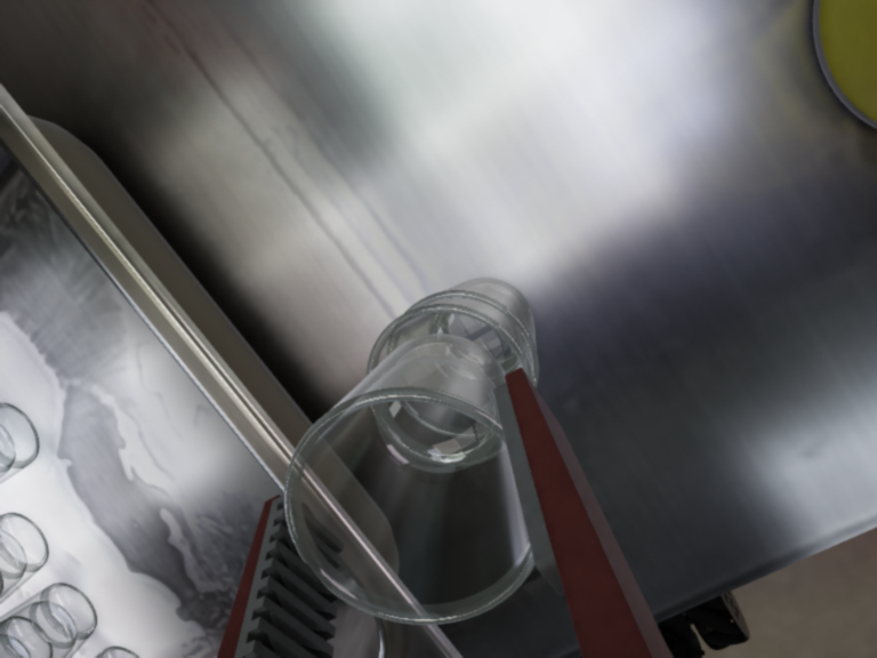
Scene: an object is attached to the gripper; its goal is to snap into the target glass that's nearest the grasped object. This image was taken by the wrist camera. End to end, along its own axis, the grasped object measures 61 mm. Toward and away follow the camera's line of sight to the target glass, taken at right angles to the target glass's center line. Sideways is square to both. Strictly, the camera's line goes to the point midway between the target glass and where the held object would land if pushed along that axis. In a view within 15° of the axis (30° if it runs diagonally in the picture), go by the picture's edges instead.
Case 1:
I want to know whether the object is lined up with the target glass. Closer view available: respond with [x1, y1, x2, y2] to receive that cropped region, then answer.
[340, 240, 640, 540]
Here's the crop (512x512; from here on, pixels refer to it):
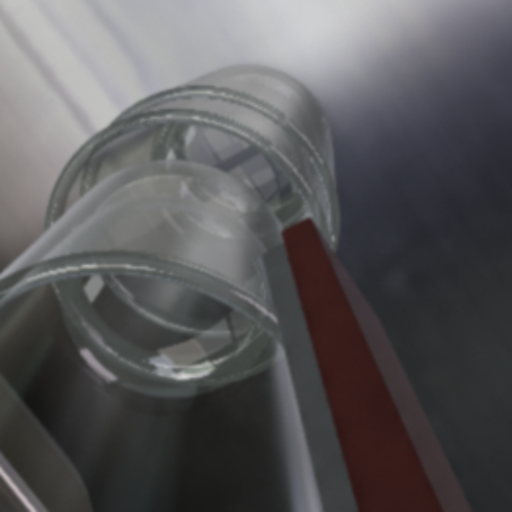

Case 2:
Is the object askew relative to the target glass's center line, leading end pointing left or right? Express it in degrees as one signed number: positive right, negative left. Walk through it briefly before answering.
Leading end at (175, 267)
50 mm back along its center line: (134, 425)
If it were straight, that would be at (84, 416)
The difference has a component of 47.8 px right
At about 8.12 px/mm, that's 47.8 / 8.12 = 5.9 mm
Its back end leans asin(5.9 / 50) = 7° that way, so its leading end points left
Final answer: -7
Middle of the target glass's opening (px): (181, 254)
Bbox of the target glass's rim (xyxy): [53, 124, 317, 377]
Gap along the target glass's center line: 4.3 mm
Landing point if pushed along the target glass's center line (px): (181, 258)
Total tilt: 7°
